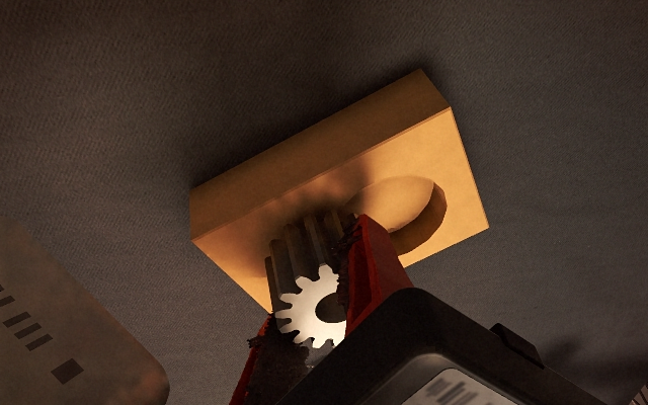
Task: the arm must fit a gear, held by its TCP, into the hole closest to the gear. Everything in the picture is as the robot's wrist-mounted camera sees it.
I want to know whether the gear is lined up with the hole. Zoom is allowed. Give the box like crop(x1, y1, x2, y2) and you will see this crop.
crop(160, 5, 560, 405)
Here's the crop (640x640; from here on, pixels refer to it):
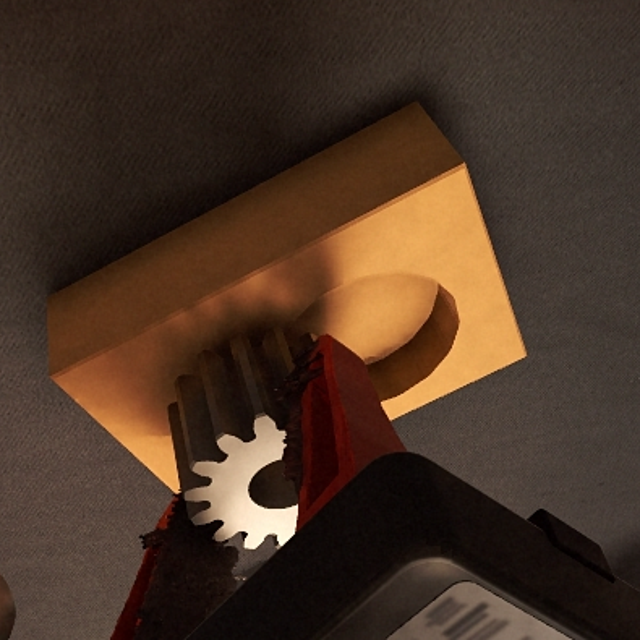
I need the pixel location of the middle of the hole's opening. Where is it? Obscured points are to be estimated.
(370, 345)
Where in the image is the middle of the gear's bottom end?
(259, 399)
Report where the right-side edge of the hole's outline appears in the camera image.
(459, 312)
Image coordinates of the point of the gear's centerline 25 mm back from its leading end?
(284, 481)
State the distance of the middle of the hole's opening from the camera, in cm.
18.5 cm
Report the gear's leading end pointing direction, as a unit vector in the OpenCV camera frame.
[-0.21, -0.59, 0.78]
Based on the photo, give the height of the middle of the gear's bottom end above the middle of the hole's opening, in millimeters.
4 mm
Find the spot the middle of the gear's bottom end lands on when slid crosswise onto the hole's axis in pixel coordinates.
(376, 358)
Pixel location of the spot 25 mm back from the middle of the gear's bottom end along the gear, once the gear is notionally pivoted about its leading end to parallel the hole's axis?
(285, 488)
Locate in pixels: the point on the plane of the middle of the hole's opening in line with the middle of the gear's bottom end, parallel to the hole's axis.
(255, 385)
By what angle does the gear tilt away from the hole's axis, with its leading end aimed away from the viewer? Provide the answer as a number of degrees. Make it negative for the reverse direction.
5
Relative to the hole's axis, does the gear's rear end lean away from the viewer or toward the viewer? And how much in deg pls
toward, 5°
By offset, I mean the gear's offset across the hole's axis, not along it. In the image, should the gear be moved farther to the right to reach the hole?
Yes
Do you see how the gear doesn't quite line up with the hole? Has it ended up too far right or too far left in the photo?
It's ended up too far left.
